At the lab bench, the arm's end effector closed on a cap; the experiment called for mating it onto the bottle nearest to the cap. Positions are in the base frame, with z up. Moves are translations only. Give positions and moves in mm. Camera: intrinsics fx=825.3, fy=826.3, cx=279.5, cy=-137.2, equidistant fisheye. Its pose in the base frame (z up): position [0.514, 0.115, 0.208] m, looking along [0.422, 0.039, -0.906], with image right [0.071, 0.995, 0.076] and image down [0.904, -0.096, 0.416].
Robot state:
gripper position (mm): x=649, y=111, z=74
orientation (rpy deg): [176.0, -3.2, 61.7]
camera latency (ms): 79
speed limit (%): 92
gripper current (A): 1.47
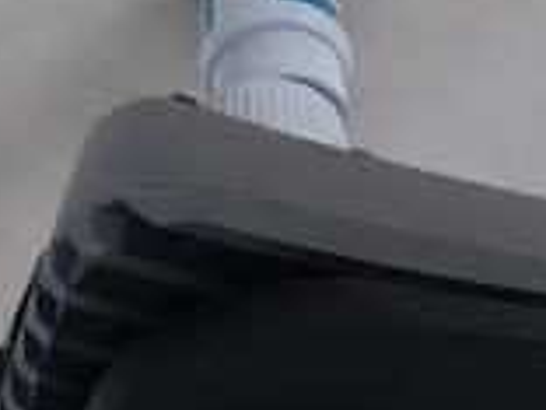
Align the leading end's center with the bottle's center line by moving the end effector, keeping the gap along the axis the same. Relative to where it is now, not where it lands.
x=-2, y=4, z=0

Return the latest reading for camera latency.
79 ms
